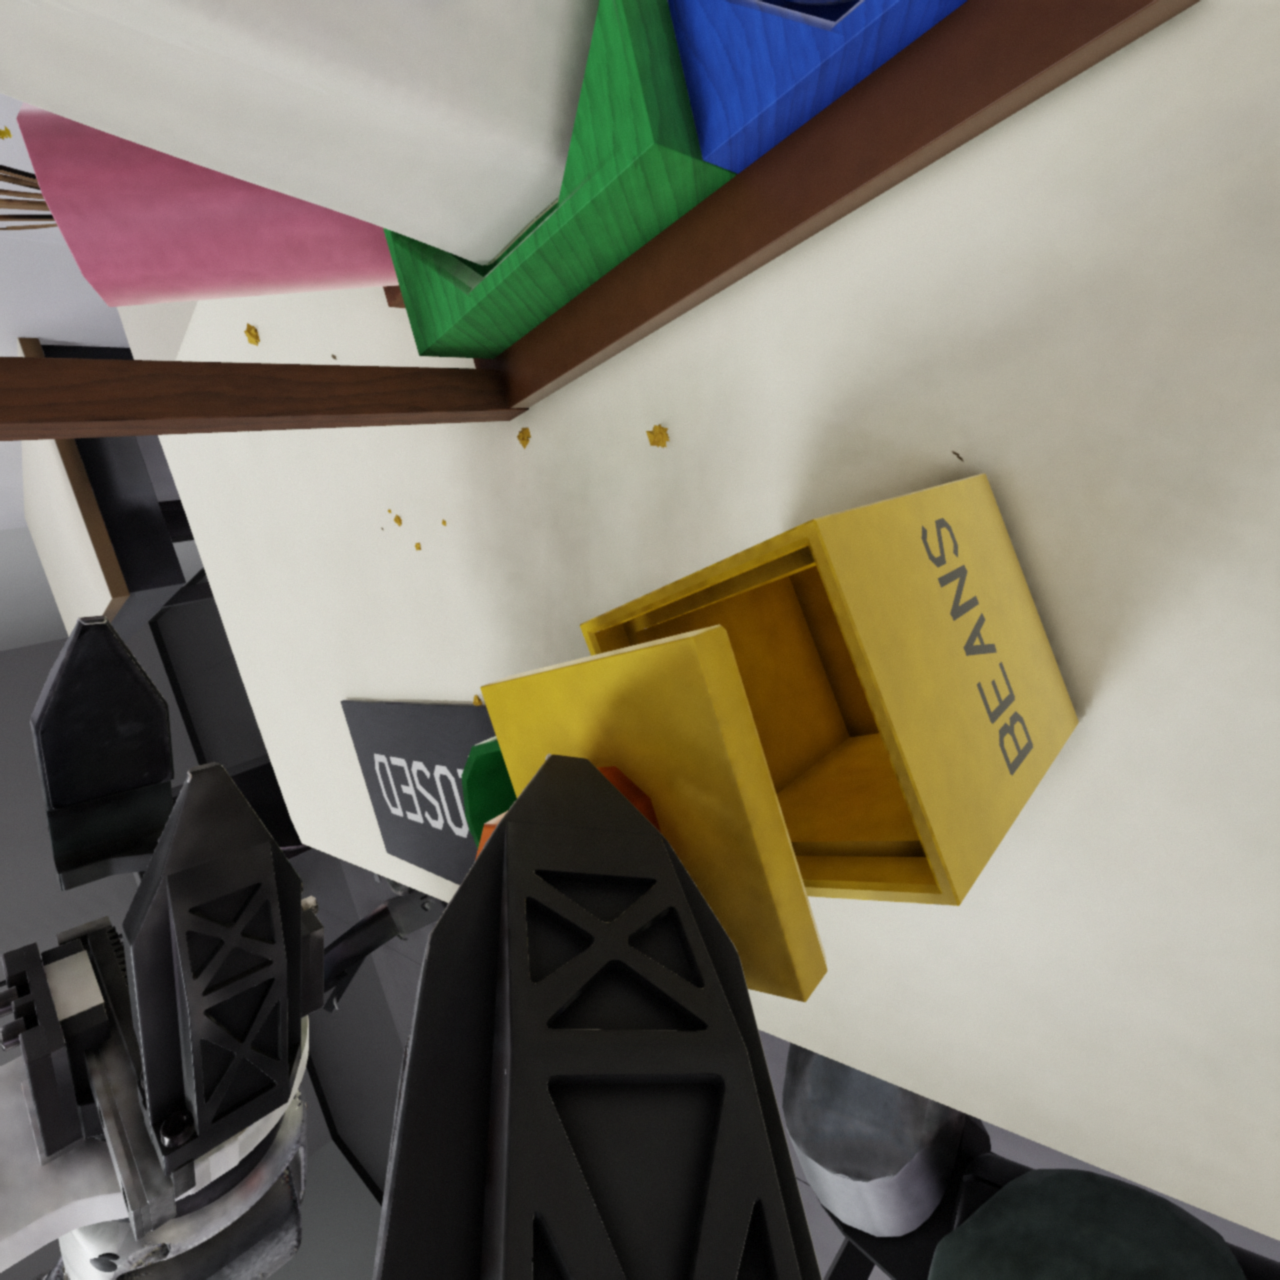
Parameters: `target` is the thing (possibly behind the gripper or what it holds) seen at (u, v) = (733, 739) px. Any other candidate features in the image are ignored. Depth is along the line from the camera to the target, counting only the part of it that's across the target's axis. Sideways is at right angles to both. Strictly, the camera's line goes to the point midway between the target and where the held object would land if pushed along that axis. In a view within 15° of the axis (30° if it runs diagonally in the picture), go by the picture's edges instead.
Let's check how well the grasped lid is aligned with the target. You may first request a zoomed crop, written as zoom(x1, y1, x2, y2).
zoom(430, 290, 1050, 910)
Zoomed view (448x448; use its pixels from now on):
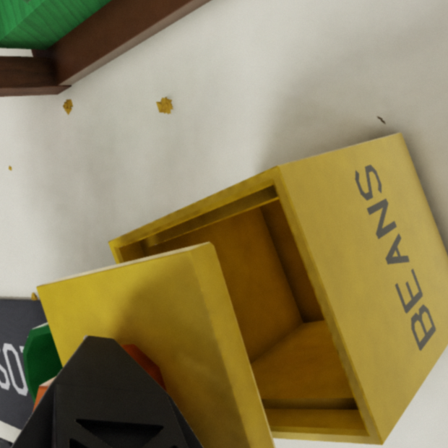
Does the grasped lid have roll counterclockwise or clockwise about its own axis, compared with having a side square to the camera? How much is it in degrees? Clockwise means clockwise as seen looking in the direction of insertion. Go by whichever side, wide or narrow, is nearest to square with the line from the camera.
22° clockwise
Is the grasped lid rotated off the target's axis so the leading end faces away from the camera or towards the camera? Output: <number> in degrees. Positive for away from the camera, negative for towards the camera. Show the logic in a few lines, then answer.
Leading end at (160, 366)
10 mm back along its center line: (127, 388)
If it were straight, that would be at (125, 388)
The difference has a component of 1.7 px towards the camera
At about 2.89 px/mm, that's 1.7 / 2.89 = 0.6 mm
Its back end leans asin(0.6 / 10) = 3° that way, so its leading end points away from the camera
Final answer: 3
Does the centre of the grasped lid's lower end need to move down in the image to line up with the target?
No
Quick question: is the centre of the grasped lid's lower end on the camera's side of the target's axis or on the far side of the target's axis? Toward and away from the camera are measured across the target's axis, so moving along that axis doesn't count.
Far side
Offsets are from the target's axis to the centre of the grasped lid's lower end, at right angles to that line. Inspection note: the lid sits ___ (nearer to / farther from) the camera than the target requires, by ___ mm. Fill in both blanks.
Farther from, 8.0 mm
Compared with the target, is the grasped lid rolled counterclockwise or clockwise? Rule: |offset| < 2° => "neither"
Clockwise
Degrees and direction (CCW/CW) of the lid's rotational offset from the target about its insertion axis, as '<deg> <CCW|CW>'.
5 CW
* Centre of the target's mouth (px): (219, 324)
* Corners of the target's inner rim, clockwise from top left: (114, 247), (271, 180), (367, 434), (182, 425)
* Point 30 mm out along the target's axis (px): (115, 389)
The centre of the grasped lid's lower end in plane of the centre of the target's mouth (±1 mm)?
No
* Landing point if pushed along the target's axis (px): (199, 341)
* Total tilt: 4°
